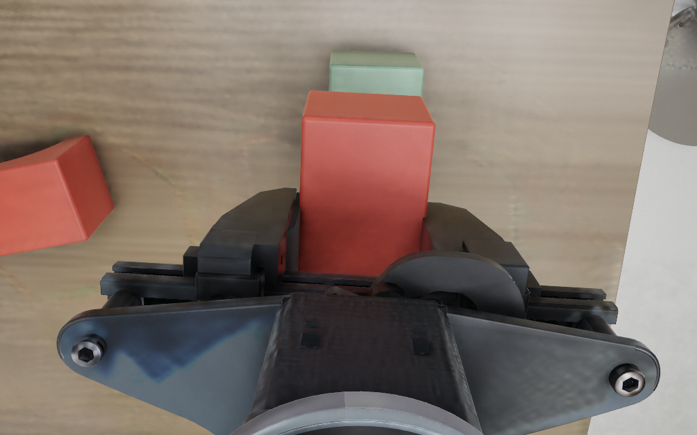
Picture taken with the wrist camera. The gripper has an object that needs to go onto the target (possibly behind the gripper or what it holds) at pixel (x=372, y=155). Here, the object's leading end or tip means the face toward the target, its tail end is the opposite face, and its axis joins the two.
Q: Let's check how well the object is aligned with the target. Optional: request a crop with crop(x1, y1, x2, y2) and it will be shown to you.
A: crop(190, 0, 590, 400)
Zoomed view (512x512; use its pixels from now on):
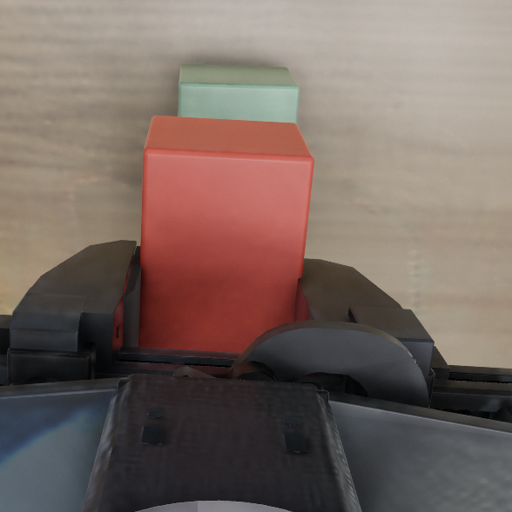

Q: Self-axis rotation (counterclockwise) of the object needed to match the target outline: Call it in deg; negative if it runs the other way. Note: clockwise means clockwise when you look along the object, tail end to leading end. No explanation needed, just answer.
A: +1

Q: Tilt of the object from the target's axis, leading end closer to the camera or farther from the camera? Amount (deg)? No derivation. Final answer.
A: Farther, 1 degree
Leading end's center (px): (216, 254)
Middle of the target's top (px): (233, 199)
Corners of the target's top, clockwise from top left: (177, 81), (301, 85), (284, 305), (172, 302)
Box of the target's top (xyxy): [172, 81, 301, 305]
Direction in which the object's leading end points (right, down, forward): [0.00, -0.38, 0.93]
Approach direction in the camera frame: [-0.01, -0.39, 0.92]
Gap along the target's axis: 38.5 mm
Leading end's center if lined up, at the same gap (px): (240, 252)
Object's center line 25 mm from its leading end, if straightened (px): (218, 302)
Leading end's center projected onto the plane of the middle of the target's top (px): (213, 200)
